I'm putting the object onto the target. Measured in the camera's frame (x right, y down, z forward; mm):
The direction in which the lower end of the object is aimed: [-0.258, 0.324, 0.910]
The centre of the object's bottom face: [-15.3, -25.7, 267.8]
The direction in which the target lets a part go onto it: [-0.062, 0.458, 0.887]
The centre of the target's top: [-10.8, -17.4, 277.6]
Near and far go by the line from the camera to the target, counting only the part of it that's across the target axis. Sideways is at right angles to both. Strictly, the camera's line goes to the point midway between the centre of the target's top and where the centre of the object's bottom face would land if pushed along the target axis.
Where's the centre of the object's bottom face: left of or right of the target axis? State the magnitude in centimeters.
left, 0.53 cm
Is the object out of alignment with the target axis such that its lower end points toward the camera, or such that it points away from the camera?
away
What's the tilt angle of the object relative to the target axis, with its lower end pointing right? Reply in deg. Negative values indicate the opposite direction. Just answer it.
-11.5
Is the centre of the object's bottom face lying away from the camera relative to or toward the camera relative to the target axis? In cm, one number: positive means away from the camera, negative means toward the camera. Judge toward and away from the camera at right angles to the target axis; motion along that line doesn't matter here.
0.29
